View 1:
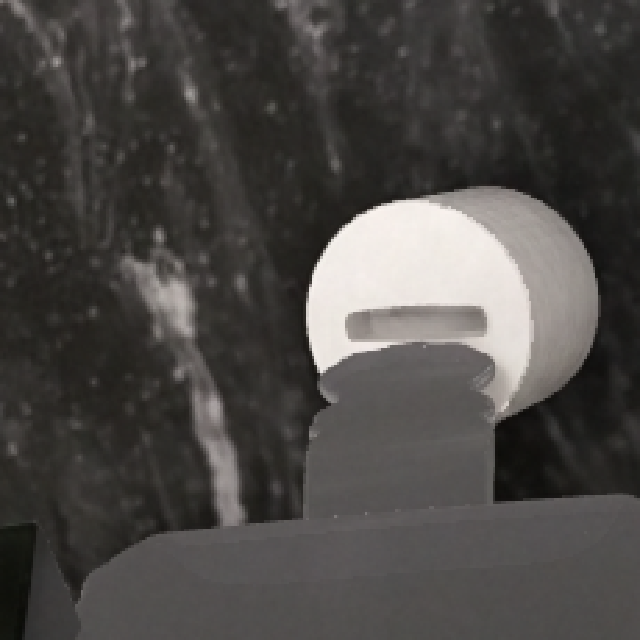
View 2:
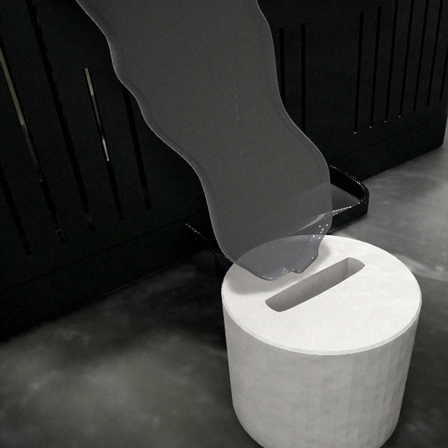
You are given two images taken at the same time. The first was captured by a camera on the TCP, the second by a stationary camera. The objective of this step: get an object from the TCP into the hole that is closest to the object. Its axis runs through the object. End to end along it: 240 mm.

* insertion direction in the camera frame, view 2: [0.09, 0.83, 0.56]

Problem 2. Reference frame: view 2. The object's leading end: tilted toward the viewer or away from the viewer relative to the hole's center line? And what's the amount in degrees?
14° away

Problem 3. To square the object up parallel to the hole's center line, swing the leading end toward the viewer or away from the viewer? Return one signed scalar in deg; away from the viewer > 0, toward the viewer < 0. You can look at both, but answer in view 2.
-14
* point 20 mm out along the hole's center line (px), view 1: [363, 339]
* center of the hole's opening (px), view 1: [414, 323]
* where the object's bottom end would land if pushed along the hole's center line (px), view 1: [412, 348]
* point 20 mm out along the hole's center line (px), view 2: [321, 199]
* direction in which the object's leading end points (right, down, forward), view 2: [0.43, 0.64, 0.64]
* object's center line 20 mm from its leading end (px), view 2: [274, 199]
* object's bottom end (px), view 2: [306, 265]

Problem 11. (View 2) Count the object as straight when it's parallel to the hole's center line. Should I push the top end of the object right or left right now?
Right
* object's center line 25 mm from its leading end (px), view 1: [405, 379]

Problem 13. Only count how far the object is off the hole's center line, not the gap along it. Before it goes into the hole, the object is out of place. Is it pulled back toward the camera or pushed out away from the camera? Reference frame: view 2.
Pushed out

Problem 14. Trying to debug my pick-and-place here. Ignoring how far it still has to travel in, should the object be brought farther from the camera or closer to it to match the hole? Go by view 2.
Closer
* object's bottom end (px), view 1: [407, 350]
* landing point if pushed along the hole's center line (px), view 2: [306, 273]

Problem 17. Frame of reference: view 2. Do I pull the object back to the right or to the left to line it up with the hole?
right

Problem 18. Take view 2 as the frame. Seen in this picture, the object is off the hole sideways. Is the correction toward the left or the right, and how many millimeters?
Toward the right, 2 mm
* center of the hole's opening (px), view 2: [317, 283]
